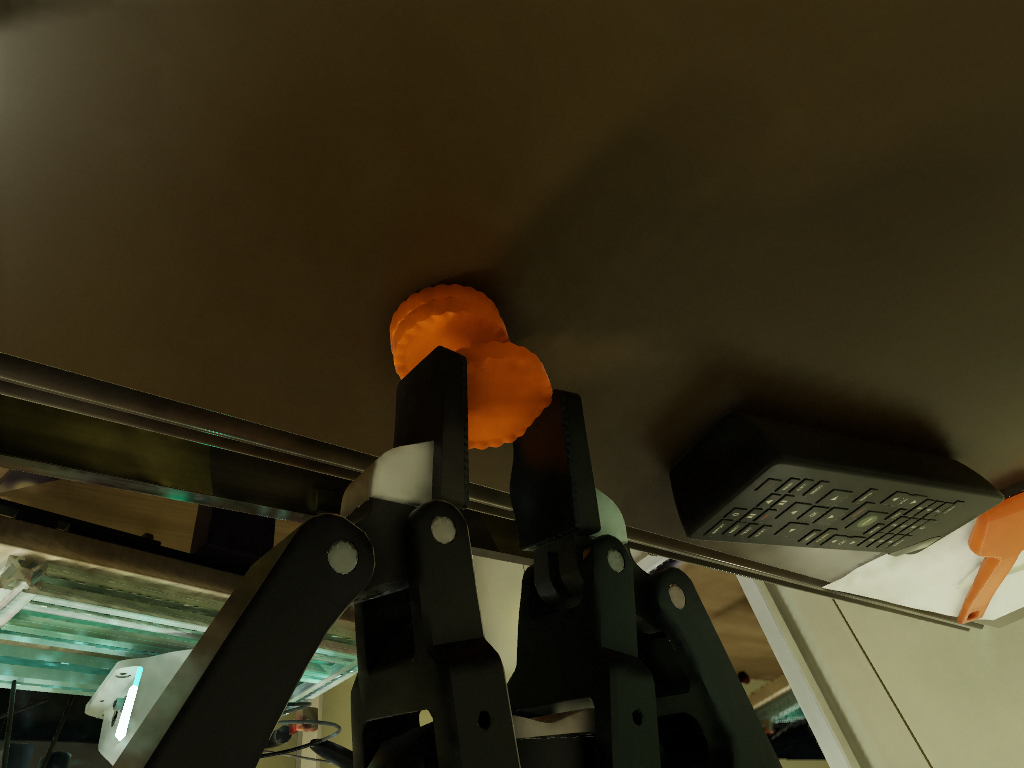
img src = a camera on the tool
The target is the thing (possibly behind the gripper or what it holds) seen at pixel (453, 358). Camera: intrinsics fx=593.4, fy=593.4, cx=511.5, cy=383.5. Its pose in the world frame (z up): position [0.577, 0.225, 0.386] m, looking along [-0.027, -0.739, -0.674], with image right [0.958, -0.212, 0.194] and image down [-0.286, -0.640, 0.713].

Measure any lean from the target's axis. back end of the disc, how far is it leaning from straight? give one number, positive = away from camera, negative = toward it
-2°

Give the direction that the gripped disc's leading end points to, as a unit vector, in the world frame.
[-0.04, -0.03, -1.00]

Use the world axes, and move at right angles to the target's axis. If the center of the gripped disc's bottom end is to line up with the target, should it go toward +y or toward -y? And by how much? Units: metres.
-y, 0.0006 m

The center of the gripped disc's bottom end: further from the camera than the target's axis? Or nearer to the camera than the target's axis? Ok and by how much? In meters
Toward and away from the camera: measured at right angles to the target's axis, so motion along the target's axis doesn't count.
Nearer, 0.0014 m

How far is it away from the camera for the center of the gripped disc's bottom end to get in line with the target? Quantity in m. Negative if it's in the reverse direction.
0.0014

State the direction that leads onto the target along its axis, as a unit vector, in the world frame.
[0.00, 0.00, -1.00]

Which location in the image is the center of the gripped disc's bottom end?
(485, 389)

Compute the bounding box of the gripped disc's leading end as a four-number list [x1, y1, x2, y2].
[422, 340, 545, 431]

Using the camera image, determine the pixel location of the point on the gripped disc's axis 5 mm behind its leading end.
(488, 402)

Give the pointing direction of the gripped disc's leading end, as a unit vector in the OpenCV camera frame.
[-0.22, -0.68, 0.70]

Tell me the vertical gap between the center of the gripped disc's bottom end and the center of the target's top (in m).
0.0147 m

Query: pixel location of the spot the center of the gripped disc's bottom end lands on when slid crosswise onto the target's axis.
(460, 397)

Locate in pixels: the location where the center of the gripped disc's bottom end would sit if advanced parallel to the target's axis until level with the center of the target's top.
(476, 350)

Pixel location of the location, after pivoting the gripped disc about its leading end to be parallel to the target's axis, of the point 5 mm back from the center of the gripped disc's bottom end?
(488, 403)

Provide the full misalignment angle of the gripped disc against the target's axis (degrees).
3 degrees
